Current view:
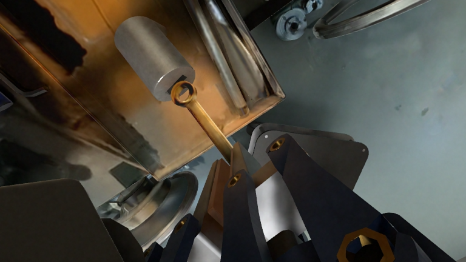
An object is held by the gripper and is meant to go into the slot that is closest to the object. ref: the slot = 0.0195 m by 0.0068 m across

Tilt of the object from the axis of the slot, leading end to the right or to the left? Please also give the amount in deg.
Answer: 1° right
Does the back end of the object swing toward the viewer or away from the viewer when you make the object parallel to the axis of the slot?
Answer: away
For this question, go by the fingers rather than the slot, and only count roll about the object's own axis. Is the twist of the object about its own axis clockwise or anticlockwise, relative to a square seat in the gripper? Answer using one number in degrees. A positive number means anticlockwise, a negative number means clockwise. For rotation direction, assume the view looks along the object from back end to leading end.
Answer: 0
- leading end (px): x=177, y=85
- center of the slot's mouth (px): x=176, y=85
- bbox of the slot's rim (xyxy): [164, 74, 187, 94]
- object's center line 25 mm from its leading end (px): x=195, y=109
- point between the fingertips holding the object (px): x=236, y=166
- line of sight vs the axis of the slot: 59°
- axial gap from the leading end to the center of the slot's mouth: 1 mm
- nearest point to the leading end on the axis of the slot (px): x=176, y=86
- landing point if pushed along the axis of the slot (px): x=176, y=84
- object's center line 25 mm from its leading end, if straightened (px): x=197, y=109
